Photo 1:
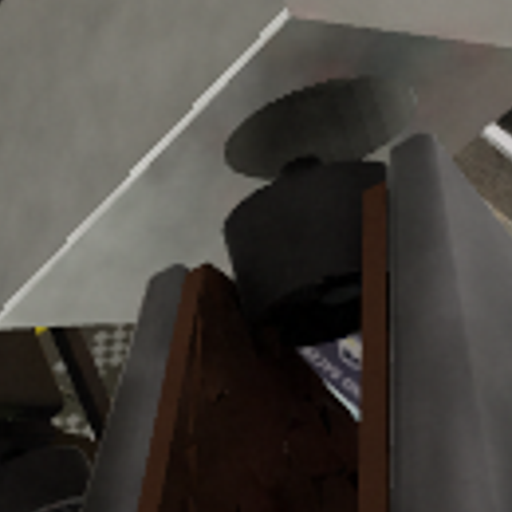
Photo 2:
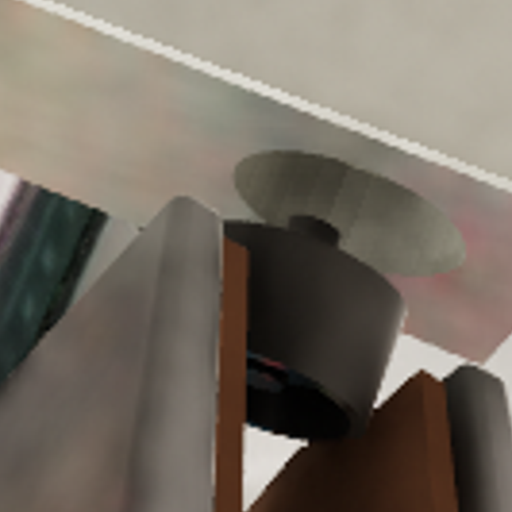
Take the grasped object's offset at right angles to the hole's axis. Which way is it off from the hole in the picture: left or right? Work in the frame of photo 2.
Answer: Left

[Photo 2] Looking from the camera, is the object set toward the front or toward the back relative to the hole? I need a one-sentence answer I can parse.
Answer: It is set toward the front.

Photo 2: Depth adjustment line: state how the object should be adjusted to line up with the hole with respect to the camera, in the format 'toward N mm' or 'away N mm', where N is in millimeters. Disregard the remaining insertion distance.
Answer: away 2 mm
